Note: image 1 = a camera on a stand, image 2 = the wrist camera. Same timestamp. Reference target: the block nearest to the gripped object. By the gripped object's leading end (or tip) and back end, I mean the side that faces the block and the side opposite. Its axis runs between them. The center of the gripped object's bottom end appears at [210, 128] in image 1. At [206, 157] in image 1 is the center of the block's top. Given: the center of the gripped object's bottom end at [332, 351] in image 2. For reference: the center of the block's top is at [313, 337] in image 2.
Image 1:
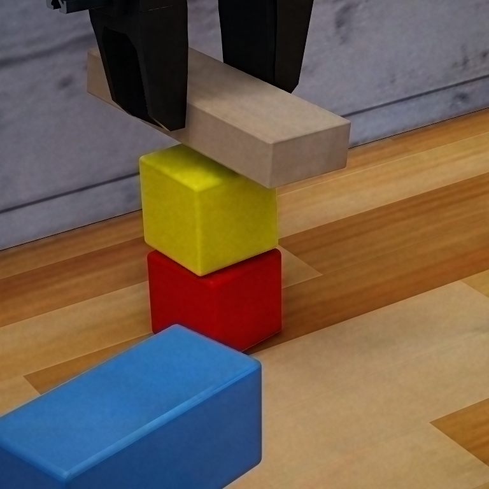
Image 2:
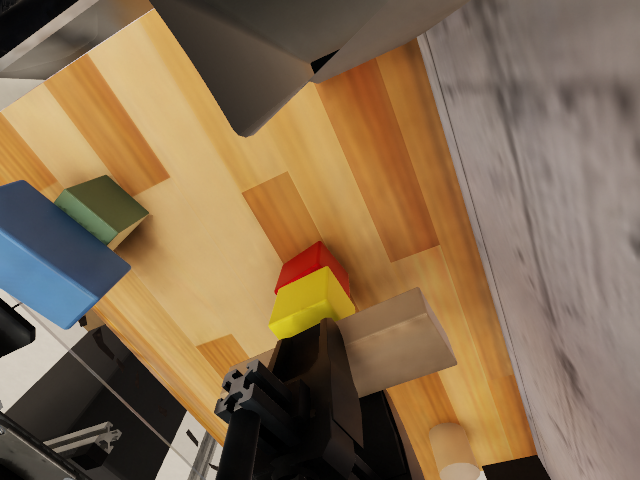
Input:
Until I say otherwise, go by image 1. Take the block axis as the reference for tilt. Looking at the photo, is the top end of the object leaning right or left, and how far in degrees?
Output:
Right, 4.4°

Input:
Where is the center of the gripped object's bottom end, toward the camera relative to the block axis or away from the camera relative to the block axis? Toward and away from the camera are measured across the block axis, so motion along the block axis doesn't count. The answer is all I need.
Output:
away

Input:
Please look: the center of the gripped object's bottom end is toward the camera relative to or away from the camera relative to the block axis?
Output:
away

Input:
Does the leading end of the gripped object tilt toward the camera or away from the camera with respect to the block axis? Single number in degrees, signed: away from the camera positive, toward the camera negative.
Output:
-1.0

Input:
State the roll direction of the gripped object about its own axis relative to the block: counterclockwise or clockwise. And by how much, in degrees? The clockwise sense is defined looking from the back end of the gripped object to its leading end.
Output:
counterclockwise, 1.0°
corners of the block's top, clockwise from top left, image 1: [135, 156], [217, 129], [278, 159], [195, 188]
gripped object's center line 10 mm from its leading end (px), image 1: [211, 96]
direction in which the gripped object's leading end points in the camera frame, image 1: [-0.04, 0.90, 0.44]
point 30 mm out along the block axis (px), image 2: [307, 398]
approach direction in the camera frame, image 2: [0.04, -0.43, 0.90]
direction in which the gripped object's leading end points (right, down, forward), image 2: [0.03, -0.50, 0.86]
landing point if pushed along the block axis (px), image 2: [332, 341]
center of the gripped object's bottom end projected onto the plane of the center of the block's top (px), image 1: [210, 145]

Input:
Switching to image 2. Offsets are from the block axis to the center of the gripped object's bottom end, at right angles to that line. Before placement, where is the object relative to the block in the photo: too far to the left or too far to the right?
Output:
It's too far to the right.

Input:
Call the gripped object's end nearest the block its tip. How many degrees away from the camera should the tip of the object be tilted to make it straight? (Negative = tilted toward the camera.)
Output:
4.5°

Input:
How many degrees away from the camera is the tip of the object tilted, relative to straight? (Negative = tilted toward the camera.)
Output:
-4.5°
